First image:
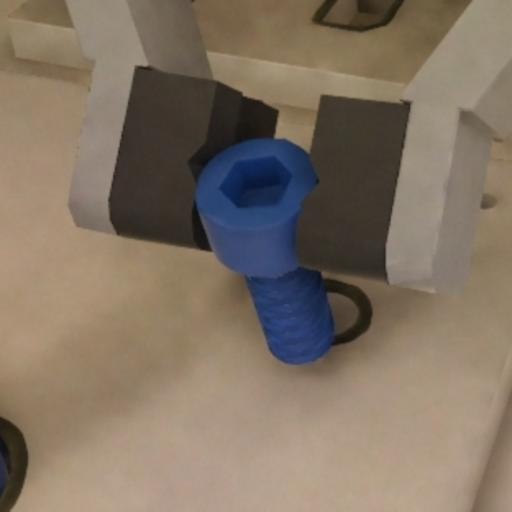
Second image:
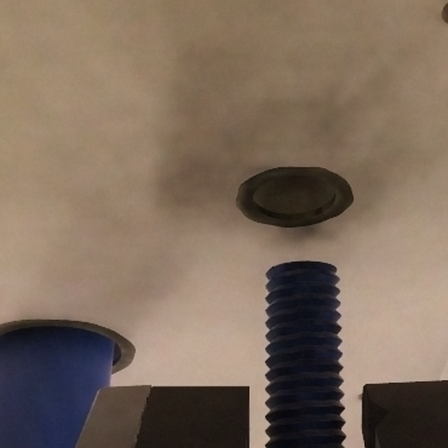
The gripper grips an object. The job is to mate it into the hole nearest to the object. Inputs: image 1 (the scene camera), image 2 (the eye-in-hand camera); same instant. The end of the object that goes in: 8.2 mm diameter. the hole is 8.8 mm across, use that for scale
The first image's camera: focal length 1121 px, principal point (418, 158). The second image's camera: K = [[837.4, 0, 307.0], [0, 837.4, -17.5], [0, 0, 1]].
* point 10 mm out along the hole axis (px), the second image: (299, 288)
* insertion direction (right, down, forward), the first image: [0.01, 0.81, 0.59]
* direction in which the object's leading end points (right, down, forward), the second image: [-0.03, -0.83, 0.56]
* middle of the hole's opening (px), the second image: (294, 198)
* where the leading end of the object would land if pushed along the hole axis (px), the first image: (304, 361)
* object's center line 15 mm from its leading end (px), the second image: (306, 422)
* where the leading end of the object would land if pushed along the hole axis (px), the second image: (300, 238)
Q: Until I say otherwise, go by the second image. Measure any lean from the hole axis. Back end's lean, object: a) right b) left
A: b
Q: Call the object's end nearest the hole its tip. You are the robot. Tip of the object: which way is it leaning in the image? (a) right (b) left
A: a
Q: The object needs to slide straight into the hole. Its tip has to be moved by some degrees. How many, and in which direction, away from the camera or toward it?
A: 11 degrees, away from the camera.
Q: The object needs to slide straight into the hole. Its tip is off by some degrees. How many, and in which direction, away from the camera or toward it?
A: 11 degrees, toward the camera.
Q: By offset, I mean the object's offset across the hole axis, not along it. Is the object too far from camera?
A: Yes
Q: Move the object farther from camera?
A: No
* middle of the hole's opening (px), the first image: (323, 312)
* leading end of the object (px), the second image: (302, 271)
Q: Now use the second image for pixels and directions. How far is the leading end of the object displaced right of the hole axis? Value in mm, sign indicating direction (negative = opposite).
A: 0.4
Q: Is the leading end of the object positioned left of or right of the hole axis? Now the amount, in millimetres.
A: right, 0.4 mm
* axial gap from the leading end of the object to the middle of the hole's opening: 4.0 mm
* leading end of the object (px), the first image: (302, 338)
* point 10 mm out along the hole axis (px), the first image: (319, 253)
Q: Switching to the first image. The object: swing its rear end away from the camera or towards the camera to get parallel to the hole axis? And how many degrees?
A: away, 10°
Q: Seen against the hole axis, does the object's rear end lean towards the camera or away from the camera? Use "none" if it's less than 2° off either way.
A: towards
